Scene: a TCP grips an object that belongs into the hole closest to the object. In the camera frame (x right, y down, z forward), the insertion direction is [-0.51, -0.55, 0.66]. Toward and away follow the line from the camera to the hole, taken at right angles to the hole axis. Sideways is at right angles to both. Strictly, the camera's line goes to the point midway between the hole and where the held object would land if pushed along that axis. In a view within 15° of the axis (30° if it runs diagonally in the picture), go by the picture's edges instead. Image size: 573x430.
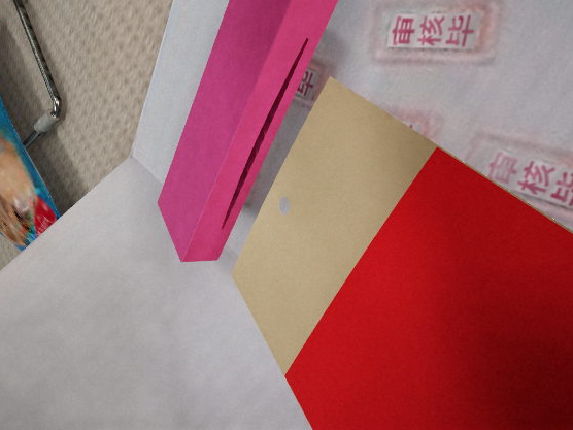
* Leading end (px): [272, 187]
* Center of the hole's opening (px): [257, 144]
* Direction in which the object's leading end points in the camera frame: [-0.52, -0.56, 0.64]
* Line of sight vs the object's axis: 47°
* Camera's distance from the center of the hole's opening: 11.4 cm
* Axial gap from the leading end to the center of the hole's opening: 18 mm
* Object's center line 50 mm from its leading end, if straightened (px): [389, 328]
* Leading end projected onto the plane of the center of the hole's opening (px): [248, 157]
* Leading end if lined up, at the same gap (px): [284, 172]
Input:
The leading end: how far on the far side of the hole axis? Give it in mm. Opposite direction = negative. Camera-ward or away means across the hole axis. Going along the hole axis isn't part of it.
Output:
1
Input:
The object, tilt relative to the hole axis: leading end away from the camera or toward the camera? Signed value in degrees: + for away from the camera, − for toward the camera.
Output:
-1
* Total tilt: 1°
